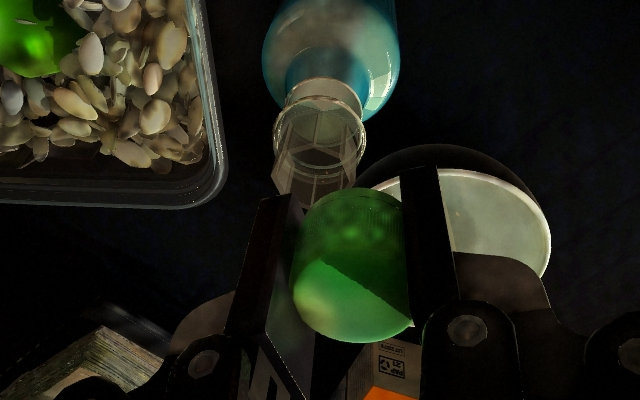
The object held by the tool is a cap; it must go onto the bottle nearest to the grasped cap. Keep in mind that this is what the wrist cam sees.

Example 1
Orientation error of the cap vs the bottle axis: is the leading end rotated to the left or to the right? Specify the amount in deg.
2° right
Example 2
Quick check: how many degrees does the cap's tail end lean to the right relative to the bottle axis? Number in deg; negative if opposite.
-2
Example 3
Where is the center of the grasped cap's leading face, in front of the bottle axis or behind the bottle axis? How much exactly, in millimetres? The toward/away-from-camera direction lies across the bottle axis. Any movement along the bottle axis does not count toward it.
1.0 mm in front
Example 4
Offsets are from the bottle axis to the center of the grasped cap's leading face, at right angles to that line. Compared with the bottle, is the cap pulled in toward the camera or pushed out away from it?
Pulled in
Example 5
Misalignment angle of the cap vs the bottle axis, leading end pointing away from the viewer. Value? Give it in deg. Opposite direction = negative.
5
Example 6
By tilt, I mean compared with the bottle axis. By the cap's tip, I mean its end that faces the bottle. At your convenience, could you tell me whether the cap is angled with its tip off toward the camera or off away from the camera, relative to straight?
Away
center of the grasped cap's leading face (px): [359, 236]
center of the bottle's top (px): [312, 178]
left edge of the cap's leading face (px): [300, 230]
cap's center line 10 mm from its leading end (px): [357, 267]
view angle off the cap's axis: 38°
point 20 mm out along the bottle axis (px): [304, 233]
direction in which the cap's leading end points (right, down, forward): [0.10, -0.55, 0.83]
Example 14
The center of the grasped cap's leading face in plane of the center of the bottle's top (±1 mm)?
no
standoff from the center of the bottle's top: 20.7 mm
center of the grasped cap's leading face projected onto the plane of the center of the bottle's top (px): [361, 179]
